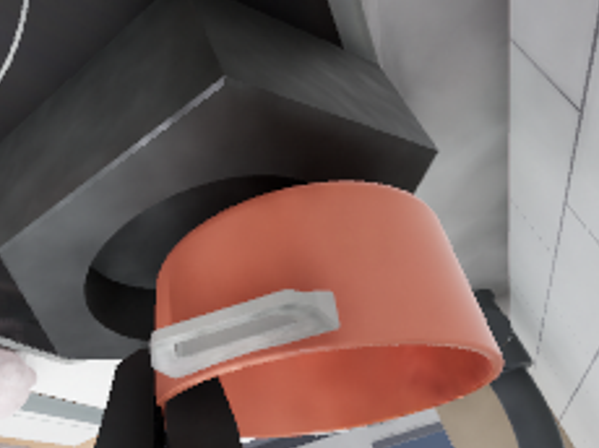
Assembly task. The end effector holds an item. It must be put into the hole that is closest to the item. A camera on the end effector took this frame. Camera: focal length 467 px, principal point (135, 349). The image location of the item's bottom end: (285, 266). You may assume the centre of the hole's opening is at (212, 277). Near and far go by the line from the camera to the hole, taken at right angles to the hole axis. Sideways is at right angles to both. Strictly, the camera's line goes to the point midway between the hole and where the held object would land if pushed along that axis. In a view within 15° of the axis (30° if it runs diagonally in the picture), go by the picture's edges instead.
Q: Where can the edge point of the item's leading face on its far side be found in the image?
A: (296, 316)

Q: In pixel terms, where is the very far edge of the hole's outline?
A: (237, 328)

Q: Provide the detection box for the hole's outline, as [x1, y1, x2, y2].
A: [84, 175, 342, 341]

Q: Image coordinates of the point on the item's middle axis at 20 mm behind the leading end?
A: (297, 326)

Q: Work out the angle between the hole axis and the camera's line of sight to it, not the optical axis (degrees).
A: 57

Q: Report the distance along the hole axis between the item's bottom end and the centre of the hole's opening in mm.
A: 7 mm

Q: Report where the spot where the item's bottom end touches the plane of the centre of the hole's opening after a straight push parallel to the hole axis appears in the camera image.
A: (278, 249)

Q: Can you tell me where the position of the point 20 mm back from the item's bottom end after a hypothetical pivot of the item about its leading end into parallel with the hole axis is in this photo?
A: (309, 322)

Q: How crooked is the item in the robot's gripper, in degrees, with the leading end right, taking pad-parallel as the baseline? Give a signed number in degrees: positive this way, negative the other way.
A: -2

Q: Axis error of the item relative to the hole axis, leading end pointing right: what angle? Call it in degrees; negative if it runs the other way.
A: 9

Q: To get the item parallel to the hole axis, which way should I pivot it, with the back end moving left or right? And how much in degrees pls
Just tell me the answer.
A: 9° right

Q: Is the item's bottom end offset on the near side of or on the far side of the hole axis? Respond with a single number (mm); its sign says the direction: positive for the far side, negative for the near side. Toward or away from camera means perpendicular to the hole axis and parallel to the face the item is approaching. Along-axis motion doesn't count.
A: -1
